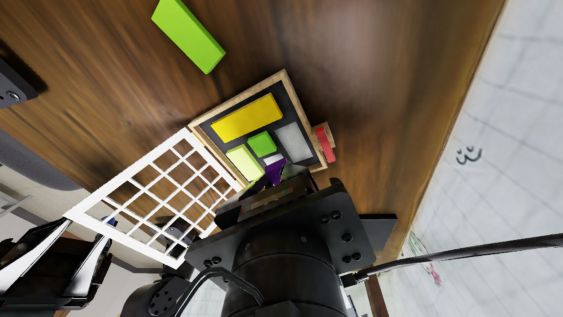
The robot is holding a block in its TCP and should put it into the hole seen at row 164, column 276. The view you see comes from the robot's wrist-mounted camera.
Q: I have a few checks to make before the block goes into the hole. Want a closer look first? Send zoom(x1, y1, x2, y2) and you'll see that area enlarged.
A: zoom(230, 90, 330, 190)
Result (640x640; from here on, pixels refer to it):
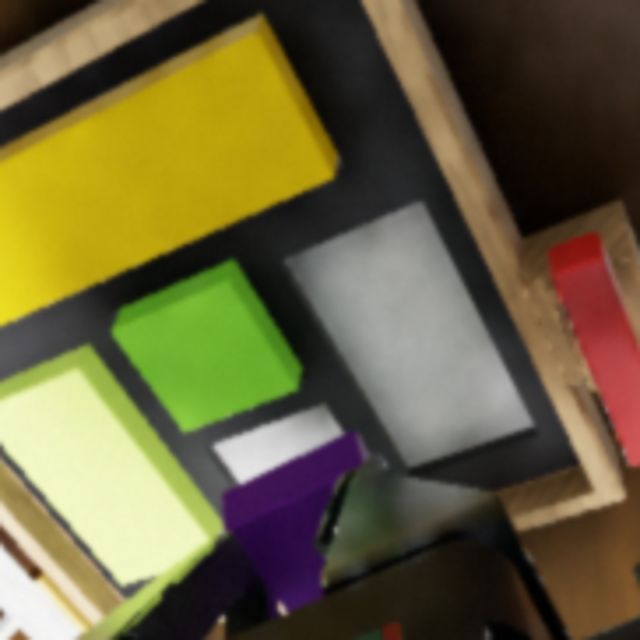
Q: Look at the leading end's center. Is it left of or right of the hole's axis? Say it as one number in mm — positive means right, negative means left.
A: 6.0
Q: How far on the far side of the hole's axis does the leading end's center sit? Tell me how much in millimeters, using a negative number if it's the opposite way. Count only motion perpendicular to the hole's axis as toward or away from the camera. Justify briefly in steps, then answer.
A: Leading end at (321, 509), hole at (296, 475)
Gap along the axis ≈ 31.3 mm
Pushed straight in, it lands at (334, 407)
Its miss has a component of 73.0 px toward the camera
Scale that way ≈ 3.66 px/mm
Offset = 73.0 / 3.66 = 19.9 mm
=> -19.9
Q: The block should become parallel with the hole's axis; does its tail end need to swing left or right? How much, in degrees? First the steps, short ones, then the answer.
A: Leading end at (321, 509)
10 mm back along its center line: (327, 546)
If it were straight, that would be at (316, 548)
The difference has a component of 10.5 px right
At about 5.65 px/mm, that's 10.5 / 5.65 = 1.9 mm
Its tail end leans asin(1.9 / 10) = 11° that way, so its leading end points left
=> Left, 11 deg
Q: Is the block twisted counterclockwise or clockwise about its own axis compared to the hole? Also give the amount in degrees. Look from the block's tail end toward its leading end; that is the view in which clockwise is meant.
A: 0 deg
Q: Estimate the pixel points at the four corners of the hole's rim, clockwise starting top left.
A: (203, 448), (324, 403), (387, 502), (270, 541)
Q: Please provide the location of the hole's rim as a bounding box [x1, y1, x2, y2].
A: [203, 403, 387, 541]
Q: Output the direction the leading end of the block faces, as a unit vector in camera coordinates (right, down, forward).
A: [-0.11, -0.59, 0.80]
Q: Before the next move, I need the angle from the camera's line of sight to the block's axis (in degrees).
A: 41 deg
